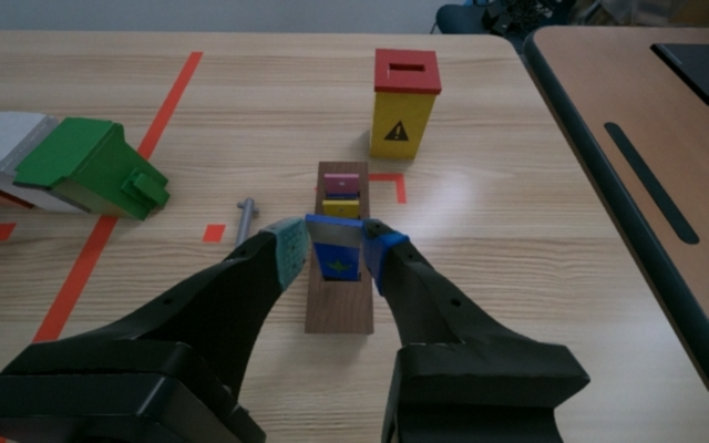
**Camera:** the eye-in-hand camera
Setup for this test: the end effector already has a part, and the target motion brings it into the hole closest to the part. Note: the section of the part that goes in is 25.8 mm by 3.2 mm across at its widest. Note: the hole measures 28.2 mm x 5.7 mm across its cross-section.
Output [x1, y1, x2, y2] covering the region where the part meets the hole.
[270, 180, 390, 300]
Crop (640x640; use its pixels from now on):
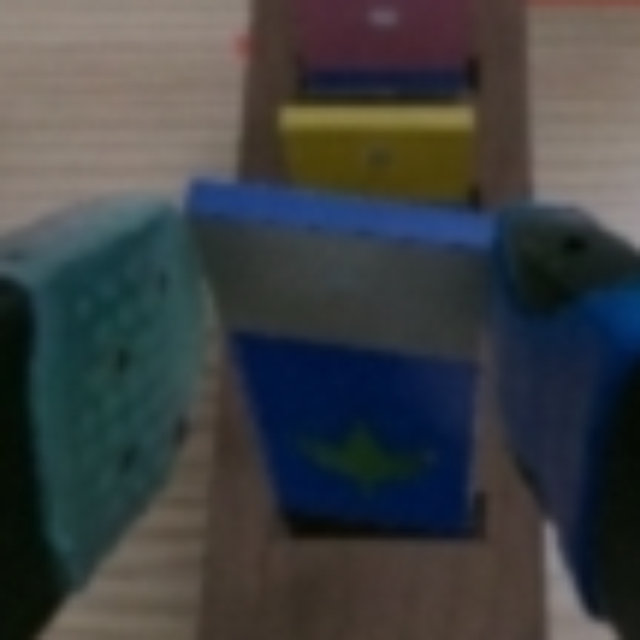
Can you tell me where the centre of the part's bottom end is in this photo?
(373, 511)
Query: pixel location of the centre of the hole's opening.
(376, 518)
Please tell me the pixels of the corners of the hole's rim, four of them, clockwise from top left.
(271, 494), (481, 494), (482, 542), (268, 542)
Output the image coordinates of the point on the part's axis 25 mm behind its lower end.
(365, 441)
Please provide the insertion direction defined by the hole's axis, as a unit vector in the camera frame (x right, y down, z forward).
[-0.01, 0.45, 0.89]
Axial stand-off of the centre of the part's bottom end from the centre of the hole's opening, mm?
Hard to tell from nearly end-on: roughly 0 to 13 mm. A side view would settle it.
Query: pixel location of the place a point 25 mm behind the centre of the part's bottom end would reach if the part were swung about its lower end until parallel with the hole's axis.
(364, 457)
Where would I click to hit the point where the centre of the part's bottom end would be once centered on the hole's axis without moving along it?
(375, 512)
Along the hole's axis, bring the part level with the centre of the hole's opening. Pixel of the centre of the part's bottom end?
(374, 516)
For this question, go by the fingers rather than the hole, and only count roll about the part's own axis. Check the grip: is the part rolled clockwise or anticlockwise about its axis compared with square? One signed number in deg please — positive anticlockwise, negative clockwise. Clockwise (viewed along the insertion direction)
-8.2
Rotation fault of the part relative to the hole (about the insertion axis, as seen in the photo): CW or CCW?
CW
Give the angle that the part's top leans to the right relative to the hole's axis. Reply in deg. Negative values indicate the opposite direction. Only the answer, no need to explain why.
0.1
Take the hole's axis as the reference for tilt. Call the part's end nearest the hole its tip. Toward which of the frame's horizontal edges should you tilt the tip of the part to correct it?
Toward the top edge
